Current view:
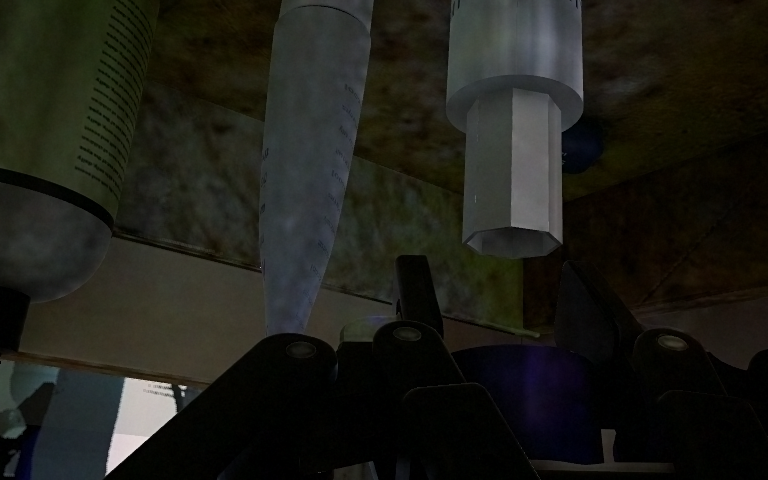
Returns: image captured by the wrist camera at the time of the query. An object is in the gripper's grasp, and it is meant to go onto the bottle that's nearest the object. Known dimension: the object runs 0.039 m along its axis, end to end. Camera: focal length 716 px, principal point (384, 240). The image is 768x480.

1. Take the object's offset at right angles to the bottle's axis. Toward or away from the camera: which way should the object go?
Away from the camera
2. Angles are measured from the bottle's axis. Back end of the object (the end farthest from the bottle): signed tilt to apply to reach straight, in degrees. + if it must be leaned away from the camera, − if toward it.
8°
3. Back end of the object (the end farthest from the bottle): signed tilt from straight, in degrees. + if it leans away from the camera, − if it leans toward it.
-8°
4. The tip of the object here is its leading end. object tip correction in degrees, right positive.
4
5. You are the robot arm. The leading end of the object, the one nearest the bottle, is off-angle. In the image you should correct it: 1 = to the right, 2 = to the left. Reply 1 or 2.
1
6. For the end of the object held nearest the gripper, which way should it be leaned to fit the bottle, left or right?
left
